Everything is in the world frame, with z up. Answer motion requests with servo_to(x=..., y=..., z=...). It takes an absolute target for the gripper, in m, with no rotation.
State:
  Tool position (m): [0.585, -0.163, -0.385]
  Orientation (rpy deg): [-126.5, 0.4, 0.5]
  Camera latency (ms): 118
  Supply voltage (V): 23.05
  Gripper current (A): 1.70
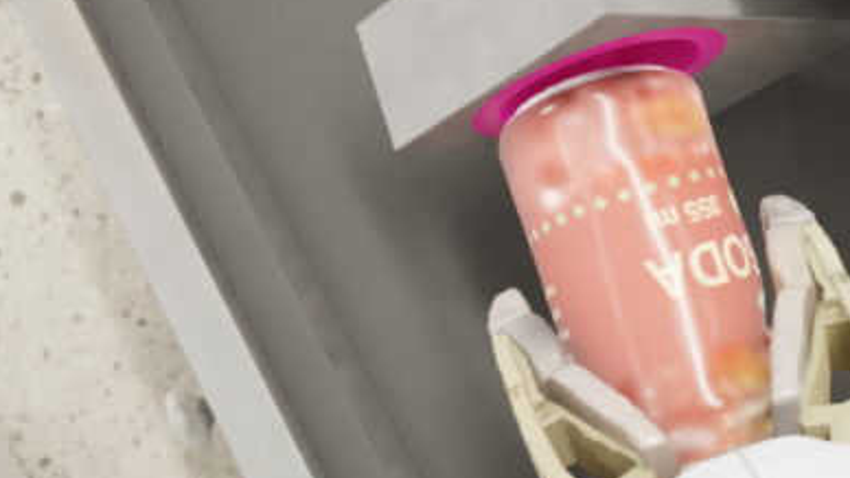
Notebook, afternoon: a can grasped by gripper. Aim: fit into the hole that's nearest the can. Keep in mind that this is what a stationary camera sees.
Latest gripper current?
1.70 A
